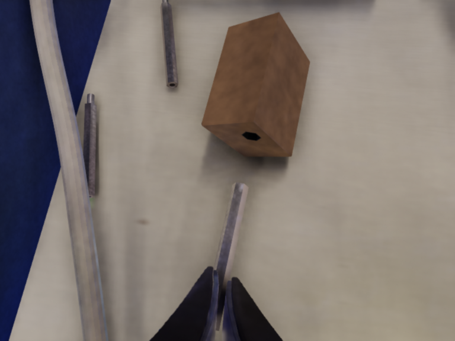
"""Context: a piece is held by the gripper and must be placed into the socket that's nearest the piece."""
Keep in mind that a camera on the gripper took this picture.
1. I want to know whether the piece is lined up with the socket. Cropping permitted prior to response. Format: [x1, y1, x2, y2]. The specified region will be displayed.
[180, 40, 410, 270]
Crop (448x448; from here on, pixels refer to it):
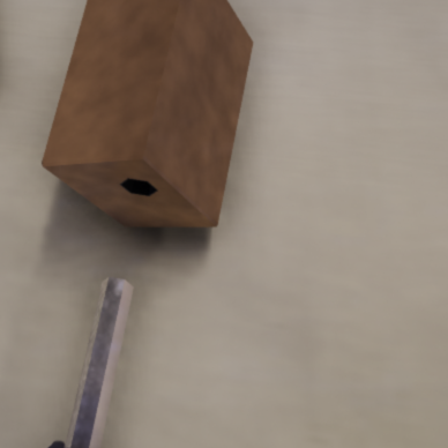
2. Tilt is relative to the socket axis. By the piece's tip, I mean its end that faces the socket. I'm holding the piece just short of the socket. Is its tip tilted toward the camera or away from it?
Away from the camera.
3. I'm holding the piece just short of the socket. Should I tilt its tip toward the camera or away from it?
Toward the camera.
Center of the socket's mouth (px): [138, 187]
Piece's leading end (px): [117, 284]
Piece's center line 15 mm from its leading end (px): [99, 368]
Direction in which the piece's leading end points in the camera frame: [0.21, -0.89, 0.40]
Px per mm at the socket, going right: 5.6
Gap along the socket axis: 18.1 mm
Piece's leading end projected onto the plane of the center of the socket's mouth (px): [140, 188]
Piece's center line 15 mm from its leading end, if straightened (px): [97, 370]
